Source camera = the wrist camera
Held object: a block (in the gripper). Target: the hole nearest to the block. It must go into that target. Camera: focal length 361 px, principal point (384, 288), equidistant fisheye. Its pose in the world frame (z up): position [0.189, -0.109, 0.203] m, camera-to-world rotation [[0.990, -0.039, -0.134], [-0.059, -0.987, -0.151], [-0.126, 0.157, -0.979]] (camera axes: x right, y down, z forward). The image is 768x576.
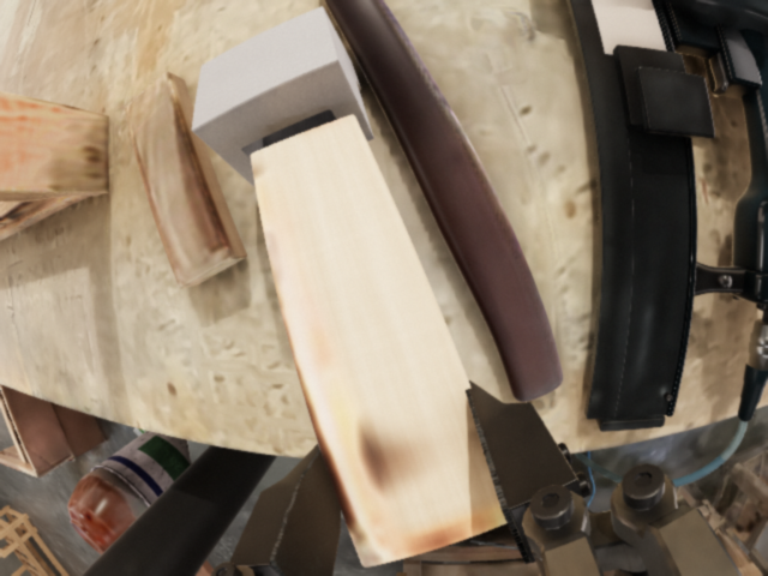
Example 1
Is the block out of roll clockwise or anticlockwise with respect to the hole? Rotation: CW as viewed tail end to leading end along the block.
clockwise
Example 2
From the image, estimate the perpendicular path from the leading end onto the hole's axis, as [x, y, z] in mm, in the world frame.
[-8.4, -6.1, -8.3]
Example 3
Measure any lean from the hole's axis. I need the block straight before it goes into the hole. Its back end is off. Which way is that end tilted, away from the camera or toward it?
Toward the camera.
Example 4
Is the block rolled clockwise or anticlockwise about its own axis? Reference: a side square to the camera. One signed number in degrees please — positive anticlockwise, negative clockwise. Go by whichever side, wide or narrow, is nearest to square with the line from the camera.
5
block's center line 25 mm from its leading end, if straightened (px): (315, 194)
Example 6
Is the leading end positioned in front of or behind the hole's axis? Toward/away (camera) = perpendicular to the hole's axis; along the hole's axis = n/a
in front
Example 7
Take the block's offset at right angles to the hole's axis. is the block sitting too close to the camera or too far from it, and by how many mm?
too close to the camera, 12 mm
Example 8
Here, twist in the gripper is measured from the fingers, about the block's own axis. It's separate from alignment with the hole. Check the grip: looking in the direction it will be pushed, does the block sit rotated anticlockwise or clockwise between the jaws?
It sits rotated clockwise between the jaws.
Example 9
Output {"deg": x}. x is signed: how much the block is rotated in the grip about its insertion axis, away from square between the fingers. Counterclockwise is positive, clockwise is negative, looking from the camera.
{"deg": -9}
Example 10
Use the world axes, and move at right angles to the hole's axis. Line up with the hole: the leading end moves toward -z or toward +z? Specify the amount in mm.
8 mm -z
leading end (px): (308, 149)
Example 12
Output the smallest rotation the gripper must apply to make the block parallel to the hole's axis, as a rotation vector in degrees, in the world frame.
[3, -2, -6]
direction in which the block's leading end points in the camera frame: [-0.32, -0.88, 0.36]
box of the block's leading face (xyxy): [248, 112, 363, 184]
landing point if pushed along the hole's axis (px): (304, 124)
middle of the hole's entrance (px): (294, 142)
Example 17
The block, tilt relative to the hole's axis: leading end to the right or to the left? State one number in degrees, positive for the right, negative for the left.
-5
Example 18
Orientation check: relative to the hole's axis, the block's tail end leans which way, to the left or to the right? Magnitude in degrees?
5 deg right
